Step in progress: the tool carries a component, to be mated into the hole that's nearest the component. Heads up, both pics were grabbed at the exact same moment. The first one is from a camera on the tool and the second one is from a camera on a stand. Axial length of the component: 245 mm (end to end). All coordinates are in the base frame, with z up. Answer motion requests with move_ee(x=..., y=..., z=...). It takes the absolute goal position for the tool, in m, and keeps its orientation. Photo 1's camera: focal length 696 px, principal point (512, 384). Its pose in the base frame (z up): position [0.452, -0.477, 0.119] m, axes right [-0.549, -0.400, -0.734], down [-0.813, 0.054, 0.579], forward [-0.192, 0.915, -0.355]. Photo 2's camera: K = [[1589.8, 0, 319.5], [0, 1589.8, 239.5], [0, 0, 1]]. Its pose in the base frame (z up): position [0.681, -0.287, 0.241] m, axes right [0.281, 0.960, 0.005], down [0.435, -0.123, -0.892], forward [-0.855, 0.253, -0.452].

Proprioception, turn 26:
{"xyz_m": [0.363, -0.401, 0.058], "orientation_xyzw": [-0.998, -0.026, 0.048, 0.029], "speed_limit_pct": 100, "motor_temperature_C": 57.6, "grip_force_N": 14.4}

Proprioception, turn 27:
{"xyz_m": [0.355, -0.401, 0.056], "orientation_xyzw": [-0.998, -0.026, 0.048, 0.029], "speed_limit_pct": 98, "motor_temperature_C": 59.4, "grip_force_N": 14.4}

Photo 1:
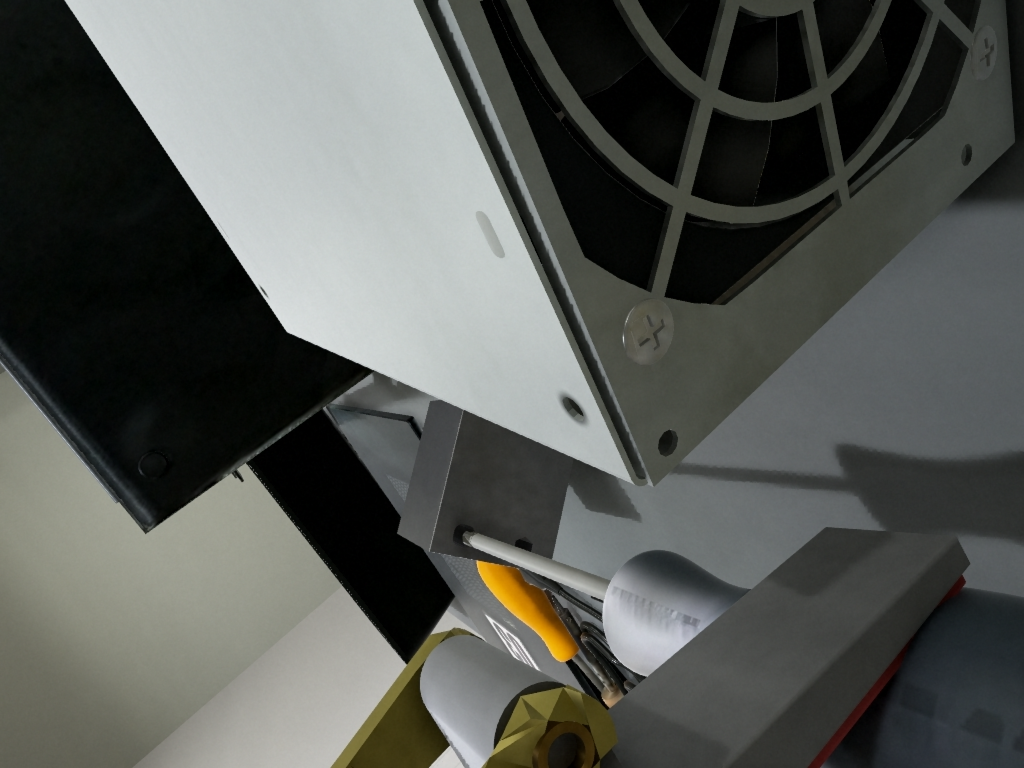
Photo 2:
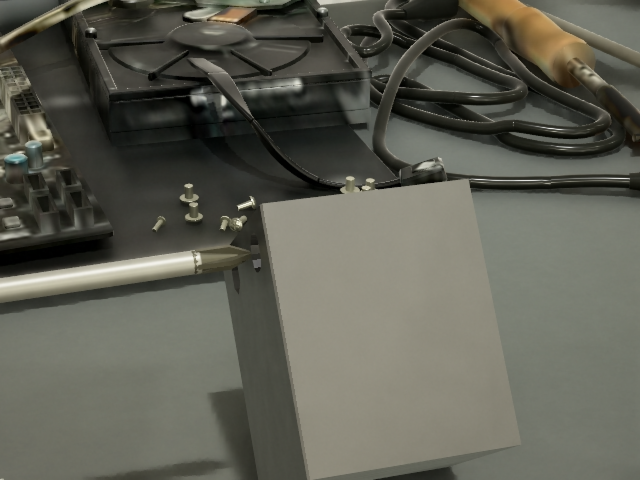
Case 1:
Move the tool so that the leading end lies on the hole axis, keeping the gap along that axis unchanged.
move_ee(x=0.355, y=-0.401, z=0.056)
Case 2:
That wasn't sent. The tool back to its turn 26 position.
move_ee(x=0.363, y=-0.401, z=0.058)
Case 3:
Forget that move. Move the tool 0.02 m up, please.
move_ee(x=0.355, y=-0.401, z=0.076)
